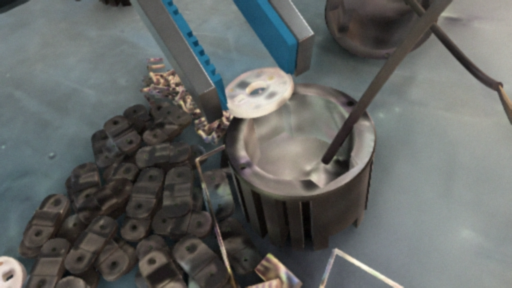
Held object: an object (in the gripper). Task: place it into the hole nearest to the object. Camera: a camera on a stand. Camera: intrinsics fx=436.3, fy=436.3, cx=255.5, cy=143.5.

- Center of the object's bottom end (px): (258, 94)
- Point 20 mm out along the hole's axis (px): (295, 90)
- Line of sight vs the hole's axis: 41°
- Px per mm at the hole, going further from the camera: 2.3
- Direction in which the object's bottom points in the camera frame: [0.30, 0.71, 0.64]
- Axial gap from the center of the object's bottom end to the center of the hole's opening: 5.1 mm
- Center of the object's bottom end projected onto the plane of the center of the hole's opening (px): (260, 104)
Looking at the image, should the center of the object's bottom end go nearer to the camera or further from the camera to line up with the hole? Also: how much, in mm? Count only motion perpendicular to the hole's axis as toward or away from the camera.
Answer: Nearer, 16.2 mm
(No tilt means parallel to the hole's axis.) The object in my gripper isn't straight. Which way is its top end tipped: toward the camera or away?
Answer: Away from the camera.
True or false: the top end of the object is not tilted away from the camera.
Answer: False
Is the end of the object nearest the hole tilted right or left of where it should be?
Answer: right
